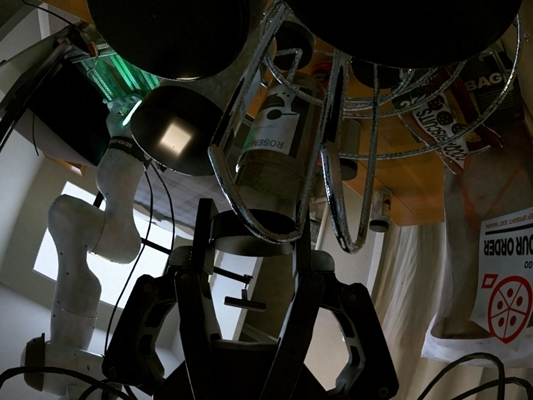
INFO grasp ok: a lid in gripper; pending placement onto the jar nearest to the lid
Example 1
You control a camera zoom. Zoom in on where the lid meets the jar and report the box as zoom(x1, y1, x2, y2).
zoom(170, 120, 310, 260)
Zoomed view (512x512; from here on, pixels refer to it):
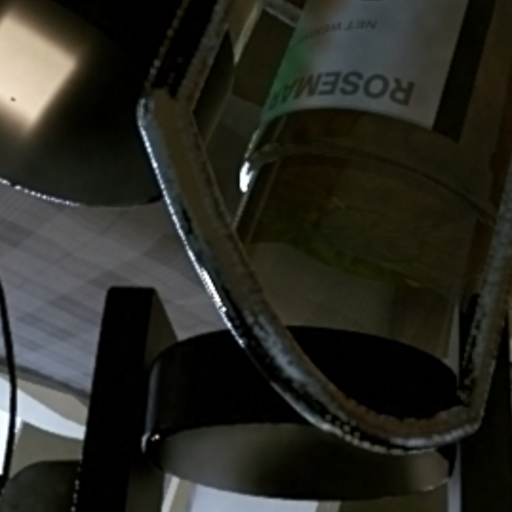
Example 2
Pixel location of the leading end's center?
(304, 385)
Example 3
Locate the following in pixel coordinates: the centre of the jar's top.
(367, 232)
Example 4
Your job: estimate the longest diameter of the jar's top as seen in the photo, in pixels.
240 px
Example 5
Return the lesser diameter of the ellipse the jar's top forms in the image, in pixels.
99 px
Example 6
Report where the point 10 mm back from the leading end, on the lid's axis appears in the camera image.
(301, 451)
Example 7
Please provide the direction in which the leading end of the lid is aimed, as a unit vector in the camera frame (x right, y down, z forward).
[0.03, -0.90, 0.43]
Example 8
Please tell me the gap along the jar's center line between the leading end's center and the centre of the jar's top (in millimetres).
26.1 mm
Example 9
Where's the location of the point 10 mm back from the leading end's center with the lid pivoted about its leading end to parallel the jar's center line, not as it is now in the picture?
(284, 450)
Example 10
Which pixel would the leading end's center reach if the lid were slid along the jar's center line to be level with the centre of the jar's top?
(354, 228)
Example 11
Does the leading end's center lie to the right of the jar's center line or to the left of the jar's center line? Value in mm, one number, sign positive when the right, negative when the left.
-2.1
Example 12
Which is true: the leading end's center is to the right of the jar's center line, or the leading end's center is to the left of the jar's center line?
Left
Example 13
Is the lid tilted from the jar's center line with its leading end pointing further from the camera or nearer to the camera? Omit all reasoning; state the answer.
Further
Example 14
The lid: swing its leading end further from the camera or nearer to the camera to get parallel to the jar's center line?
Nearer
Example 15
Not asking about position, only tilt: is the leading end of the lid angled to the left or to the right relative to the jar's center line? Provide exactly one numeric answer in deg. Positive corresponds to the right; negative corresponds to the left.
-13
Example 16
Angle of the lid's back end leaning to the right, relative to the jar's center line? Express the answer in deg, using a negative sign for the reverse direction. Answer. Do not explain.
13
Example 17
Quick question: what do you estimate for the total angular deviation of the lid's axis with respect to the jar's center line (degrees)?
15 degrees
